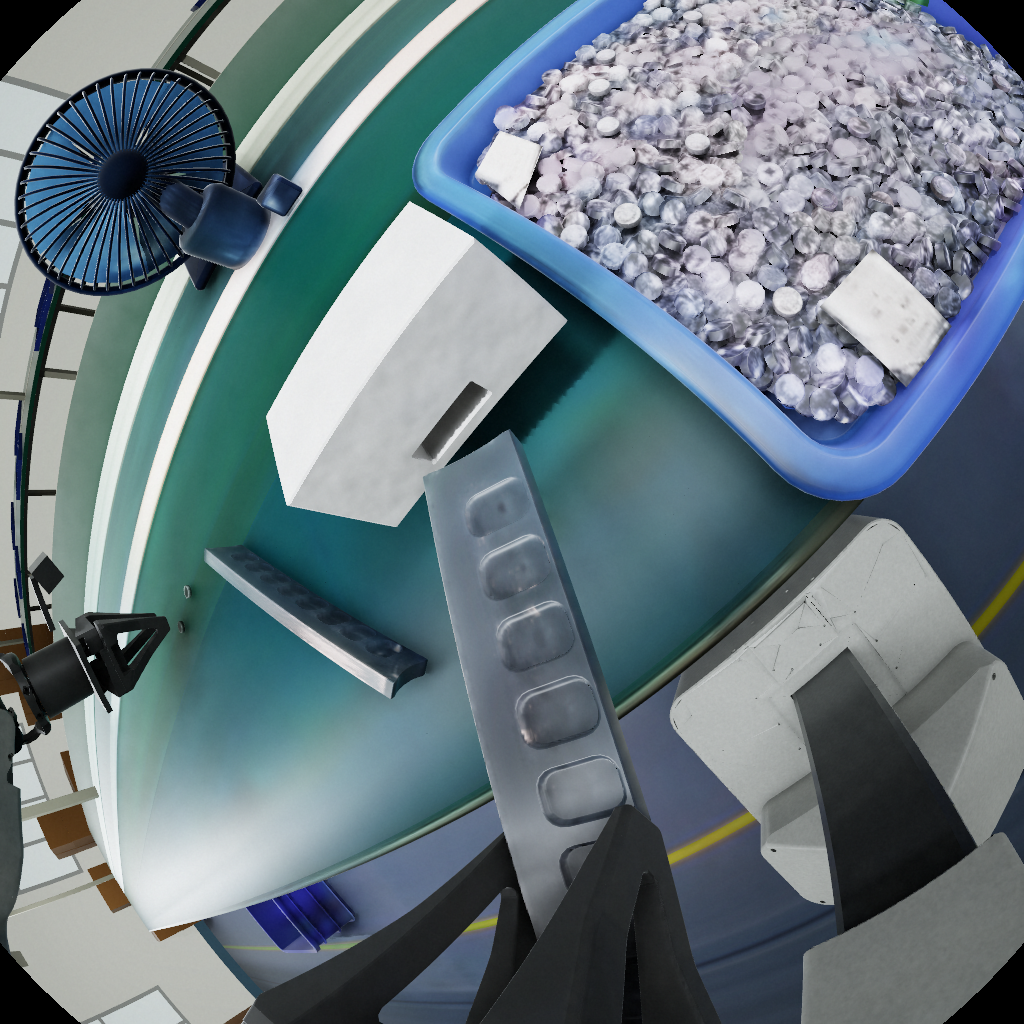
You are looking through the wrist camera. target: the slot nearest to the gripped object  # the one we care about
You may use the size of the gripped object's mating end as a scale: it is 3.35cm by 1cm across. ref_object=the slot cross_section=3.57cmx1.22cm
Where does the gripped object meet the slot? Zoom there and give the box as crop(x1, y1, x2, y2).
crop(300, 280, 820, 800)
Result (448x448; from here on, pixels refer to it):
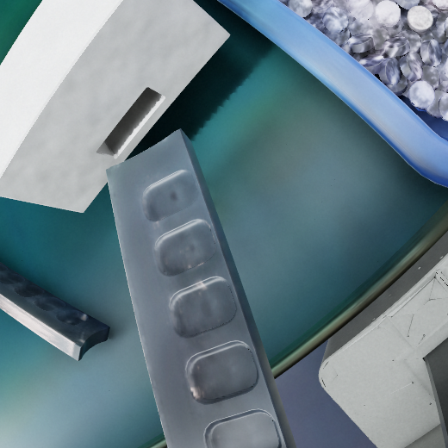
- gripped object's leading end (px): (147, 155)
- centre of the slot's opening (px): (130, 124)
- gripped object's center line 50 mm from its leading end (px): (180, 274)
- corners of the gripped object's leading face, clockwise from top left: (104, 169), (180, 127), (191, 141), (118, 180)

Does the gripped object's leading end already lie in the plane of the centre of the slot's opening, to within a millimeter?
no
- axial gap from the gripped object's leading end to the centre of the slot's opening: 21.1 mm
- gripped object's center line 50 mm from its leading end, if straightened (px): (218, 256)
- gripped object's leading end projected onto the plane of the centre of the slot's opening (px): (125, 122)

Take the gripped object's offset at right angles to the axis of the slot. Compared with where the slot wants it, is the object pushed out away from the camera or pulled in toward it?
Pulled in

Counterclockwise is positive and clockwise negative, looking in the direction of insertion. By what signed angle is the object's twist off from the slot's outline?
-15°

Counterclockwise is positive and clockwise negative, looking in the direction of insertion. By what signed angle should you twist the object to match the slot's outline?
+15°

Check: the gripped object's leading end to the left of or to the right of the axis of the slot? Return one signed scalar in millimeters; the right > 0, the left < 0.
-1.3

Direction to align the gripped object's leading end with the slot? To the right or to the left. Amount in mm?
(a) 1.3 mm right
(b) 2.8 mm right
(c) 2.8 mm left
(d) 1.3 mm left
a

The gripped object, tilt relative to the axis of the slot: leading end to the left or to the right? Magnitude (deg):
right, 15 deg

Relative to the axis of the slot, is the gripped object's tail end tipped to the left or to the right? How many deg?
left, 15 deg
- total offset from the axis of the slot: 2.9 mm
